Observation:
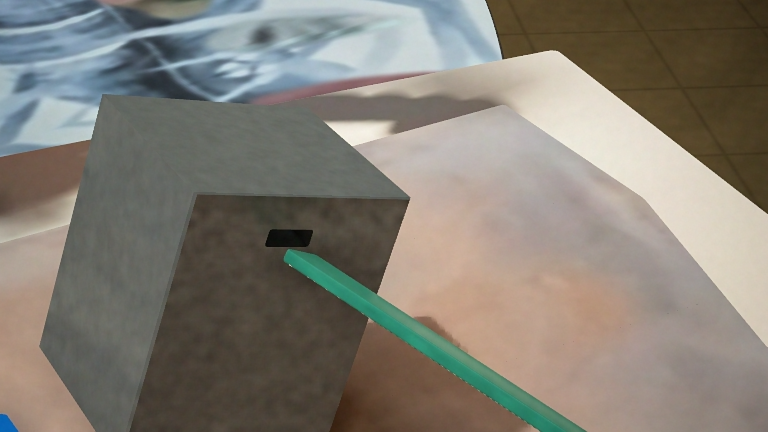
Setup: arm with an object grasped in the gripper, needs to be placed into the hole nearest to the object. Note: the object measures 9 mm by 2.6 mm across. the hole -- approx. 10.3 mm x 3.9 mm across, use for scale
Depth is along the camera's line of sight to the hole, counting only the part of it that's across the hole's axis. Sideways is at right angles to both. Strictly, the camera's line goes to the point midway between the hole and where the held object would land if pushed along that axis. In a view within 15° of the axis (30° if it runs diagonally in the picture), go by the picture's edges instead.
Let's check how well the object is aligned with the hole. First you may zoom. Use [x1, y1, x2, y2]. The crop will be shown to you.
[200, 200, 390, 390]
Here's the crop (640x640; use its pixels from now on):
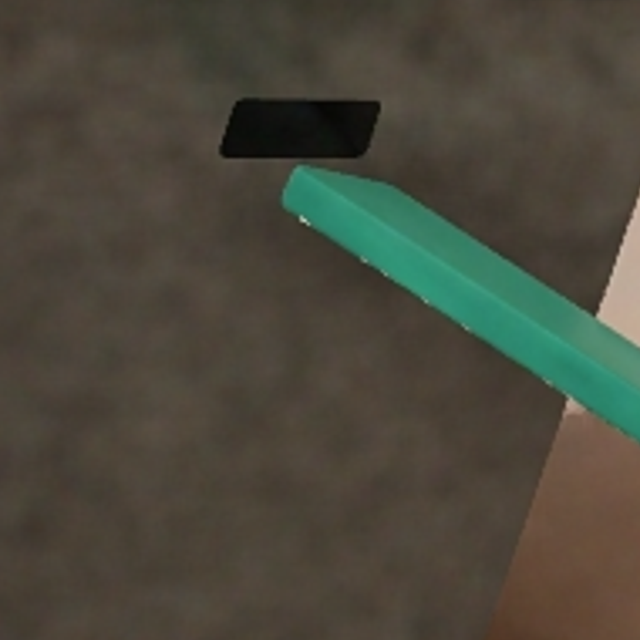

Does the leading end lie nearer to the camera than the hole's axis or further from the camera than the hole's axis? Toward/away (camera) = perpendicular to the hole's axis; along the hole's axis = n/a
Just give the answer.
Further

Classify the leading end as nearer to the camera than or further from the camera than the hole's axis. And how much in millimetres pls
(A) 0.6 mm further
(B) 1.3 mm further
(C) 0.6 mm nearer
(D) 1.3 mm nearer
B

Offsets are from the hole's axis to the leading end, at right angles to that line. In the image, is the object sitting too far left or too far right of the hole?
Left

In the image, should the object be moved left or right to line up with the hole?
Right

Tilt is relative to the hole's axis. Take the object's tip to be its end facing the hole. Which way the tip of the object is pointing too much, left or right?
It points too much to the left.

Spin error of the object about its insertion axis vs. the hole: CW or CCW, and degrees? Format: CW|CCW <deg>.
CW 15

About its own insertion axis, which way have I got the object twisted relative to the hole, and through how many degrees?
Clockwise, through 15 degrees.

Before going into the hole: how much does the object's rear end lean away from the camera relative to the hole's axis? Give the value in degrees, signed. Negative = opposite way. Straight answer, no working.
10

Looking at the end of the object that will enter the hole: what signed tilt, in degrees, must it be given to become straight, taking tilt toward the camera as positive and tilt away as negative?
-10°
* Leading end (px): (327, 189)
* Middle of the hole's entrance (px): (301, 128)
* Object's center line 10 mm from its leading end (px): (448, 268)
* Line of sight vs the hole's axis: 43°
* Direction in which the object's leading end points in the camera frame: [-0.71, -0.43, 0.55]
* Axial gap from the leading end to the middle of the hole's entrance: 3.8 mm
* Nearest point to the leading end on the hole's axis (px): (333, 161)
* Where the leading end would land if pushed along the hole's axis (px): (295, 156)
